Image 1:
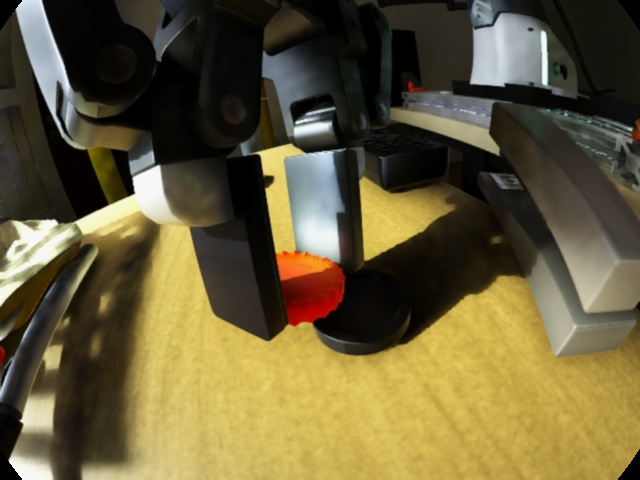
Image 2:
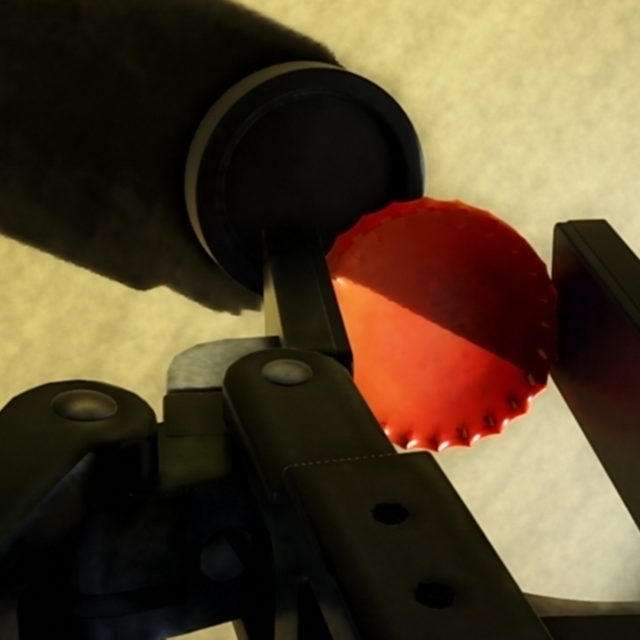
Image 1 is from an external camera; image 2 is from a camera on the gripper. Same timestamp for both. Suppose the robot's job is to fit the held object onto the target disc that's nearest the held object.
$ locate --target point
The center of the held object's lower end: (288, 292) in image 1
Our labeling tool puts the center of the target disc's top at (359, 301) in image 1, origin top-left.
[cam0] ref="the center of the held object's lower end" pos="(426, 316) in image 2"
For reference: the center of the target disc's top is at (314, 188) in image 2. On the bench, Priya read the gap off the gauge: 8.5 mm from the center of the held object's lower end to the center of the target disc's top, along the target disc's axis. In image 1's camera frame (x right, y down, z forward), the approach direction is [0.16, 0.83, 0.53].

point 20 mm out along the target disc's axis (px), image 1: (353, 248)
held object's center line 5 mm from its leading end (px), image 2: (434, 328)
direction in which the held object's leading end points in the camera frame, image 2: [-0.02, -0.13, 0.99]
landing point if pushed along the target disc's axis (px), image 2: (400, 296)
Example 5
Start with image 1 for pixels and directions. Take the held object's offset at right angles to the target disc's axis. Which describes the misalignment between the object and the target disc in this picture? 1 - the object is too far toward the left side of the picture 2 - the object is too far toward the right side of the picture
1
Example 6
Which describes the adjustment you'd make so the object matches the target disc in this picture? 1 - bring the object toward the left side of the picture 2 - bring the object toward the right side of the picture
2
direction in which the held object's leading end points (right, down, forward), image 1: [0.01, 0.93, 0.38]
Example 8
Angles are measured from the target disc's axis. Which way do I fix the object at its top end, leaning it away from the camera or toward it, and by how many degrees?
Toward the camera, 9°
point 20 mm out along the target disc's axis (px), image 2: (372, 228)
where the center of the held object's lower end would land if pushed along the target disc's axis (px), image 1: (295, 311)
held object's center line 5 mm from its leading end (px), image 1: (287, 277)
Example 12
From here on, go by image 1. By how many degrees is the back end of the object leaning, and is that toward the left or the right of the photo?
10°, toward the right.
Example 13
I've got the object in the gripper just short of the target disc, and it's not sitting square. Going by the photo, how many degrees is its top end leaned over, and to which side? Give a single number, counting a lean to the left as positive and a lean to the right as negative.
-10°
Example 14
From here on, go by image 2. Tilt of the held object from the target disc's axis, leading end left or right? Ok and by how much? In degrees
right, 13 deg
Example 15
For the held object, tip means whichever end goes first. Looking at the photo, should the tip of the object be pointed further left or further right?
It should be pointed further left.
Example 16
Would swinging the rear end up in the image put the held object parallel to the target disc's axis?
no
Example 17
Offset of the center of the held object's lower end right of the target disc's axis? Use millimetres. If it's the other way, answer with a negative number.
12.6
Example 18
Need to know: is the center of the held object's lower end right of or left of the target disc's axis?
right
